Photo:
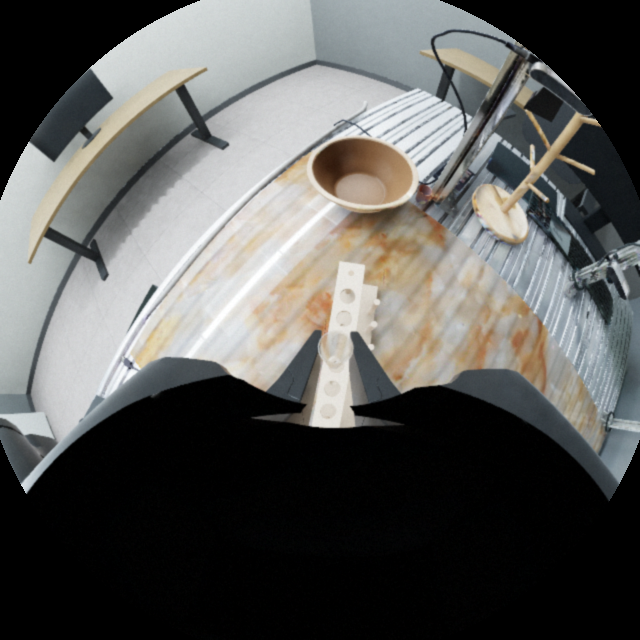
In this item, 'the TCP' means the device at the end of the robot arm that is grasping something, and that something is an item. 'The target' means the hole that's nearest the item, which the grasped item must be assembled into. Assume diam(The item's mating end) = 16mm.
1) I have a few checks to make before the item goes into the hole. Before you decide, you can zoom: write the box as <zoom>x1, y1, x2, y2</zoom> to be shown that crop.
<zoom>280, 310, 380, 410</zoom>
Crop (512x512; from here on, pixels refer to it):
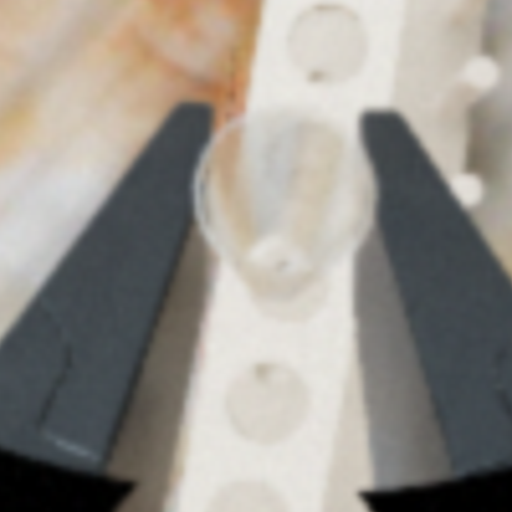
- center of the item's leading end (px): (275, 268)
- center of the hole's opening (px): (290, 284)
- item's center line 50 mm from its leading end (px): (277, 258)
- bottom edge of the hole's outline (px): (290, 326)
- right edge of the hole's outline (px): (332, 284)
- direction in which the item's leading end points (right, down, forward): [0.05, 0.22, 0.97]

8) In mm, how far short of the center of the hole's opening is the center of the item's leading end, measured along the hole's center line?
Unclear from nearly end-on: roughly 0 to 20 mm. A side view would help.
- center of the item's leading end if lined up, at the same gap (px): (290, 284)
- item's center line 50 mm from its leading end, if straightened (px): (274, 273)

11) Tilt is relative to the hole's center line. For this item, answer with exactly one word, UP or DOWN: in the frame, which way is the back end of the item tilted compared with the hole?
UP

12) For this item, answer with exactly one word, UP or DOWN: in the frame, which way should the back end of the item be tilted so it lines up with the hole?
DOWN

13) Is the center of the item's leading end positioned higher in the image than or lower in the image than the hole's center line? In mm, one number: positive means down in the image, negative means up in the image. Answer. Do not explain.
-3.8
